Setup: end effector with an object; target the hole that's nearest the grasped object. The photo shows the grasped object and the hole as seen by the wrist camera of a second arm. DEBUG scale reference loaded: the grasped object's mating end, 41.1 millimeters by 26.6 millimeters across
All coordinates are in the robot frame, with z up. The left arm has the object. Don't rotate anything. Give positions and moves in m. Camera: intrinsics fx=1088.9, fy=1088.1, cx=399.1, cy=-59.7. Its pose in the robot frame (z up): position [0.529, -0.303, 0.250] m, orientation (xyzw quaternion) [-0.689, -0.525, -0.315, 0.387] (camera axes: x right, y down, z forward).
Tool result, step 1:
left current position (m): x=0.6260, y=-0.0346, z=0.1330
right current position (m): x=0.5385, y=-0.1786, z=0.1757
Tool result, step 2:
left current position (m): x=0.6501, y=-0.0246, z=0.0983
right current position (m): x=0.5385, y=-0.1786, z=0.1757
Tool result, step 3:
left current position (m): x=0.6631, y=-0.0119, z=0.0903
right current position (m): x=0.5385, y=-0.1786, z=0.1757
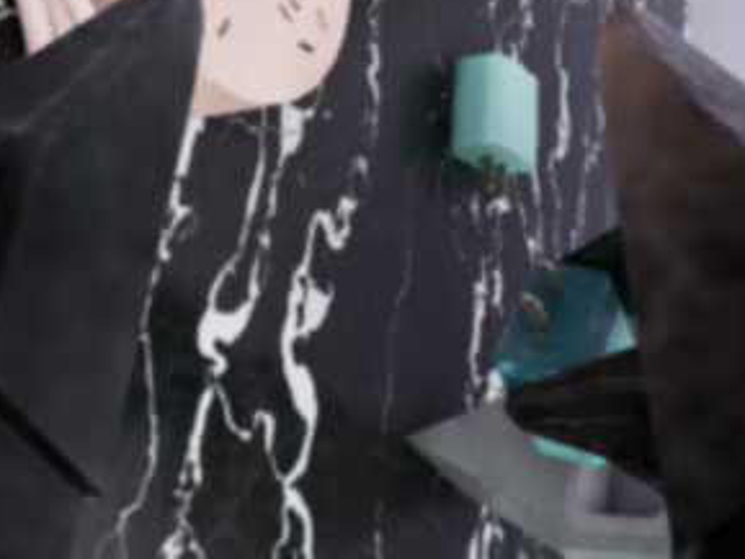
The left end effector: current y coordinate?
-0.0119
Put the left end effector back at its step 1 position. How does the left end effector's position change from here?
x=-0.0371, y=-0.0227, z=0.0427
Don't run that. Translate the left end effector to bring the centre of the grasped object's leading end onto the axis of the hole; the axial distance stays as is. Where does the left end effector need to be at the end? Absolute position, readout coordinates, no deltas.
x=0.6632, y=-0.0120, z=0.0926
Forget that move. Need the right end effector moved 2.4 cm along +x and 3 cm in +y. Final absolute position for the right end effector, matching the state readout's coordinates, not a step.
x=0.5625, y=-0.1486, z=0.1757
